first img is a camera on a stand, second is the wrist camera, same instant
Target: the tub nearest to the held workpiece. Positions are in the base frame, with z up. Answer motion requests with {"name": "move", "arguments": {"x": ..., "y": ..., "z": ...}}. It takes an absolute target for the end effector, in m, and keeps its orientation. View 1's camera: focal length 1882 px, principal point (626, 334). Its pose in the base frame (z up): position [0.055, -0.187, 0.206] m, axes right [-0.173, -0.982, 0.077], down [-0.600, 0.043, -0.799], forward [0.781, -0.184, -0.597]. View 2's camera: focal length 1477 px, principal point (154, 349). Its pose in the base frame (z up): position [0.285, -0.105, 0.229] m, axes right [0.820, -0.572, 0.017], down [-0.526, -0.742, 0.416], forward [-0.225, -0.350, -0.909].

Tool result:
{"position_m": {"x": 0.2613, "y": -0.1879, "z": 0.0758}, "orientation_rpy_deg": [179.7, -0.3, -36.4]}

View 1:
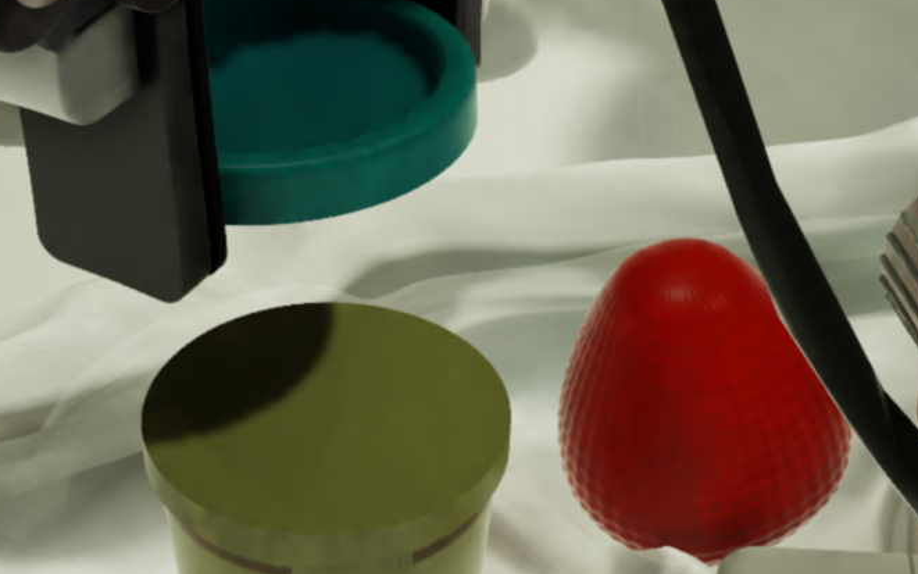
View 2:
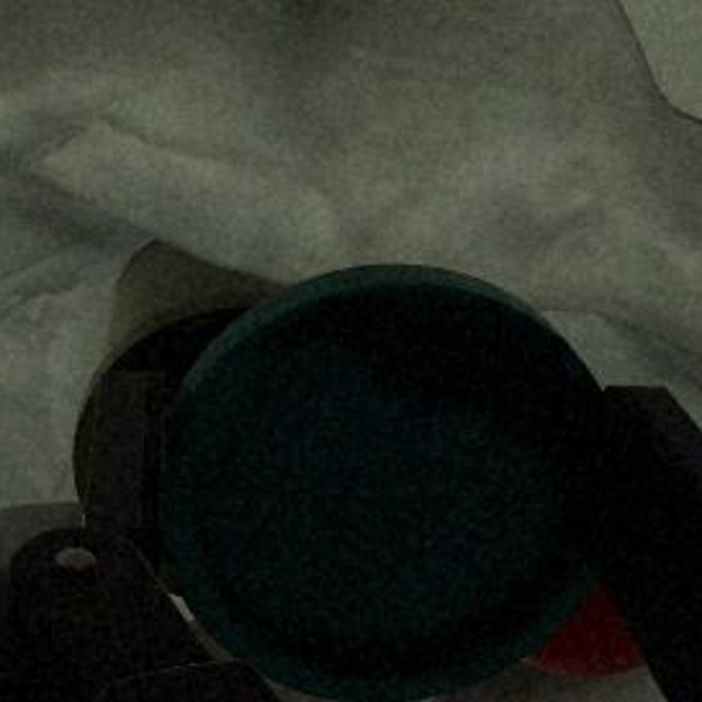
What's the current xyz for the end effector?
{"x": 0.2613, "y": -0.1879, "z": 0.0758}

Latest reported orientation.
[179.7, -0.3, -36.4]
